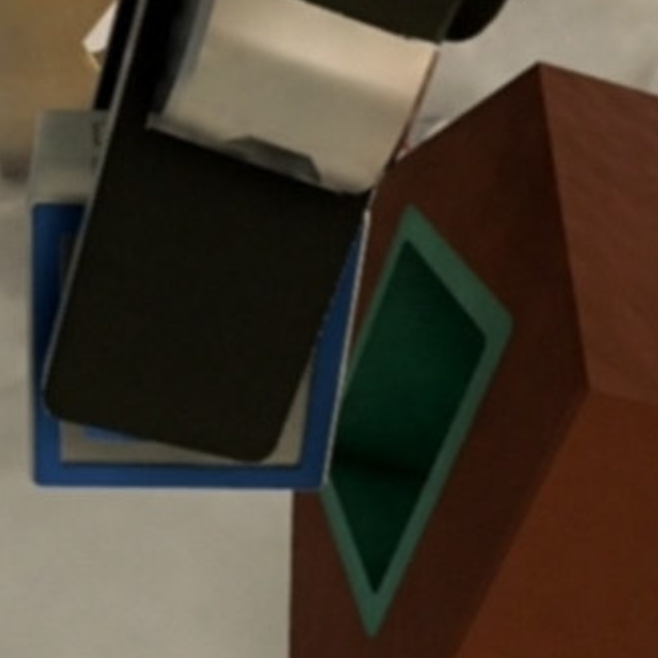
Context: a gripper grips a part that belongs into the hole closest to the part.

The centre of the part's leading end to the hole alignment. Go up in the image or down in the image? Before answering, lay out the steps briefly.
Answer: Leading end at (319, 298), hole at (391, 407)
Gap along the axis ≈ 12.0 mm
Pushed straight in, it lands at (422, 322)
Its miss has a component of 90.2 px up in the image
Scale that way ≈ 9.13 px/mm
Offset = 90.2 / 9.13 = 9.9 mm
Answer: Down
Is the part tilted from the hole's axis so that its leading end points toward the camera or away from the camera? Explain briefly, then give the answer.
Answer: If it were straight, the part would be seen about 74° from end-on
It's seen about 77° from end-on
Its back end leans 77 - 74 = 3° away from the camera, so its leading end points toward the camera
Answer: Toward
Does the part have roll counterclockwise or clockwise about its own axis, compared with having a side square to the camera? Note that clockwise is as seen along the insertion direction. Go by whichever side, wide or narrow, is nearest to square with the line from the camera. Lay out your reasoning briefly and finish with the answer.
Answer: Across its leading end, its midline runs from (301, 420) to (339, 157)
Square to the camera, that would run from (312, 438) to (326, 152)
So it's rolled about 23° clockwise
Answer: Clockwise
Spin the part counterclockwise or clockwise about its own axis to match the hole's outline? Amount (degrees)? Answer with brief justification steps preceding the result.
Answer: Across its leading end, its midline runs from (301, 420) to (339, 157)
Matched to the hole, that would run from (302, 423) to (338, 155)
So it's rolled about 3° clockwise
Answer: Counterclockwise, 3°
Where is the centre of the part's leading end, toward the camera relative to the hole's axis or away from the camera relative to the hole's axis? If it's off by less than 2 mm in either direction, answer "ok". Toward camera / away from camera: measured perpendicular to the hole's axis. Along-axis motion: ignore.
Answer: Toward
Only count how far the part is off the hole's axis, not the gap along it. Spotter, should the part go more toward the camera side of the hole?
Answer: No
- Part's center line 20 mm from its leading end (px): (131, 292)
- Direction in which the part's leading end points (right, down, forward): [1.00, 0.01, 0.09]
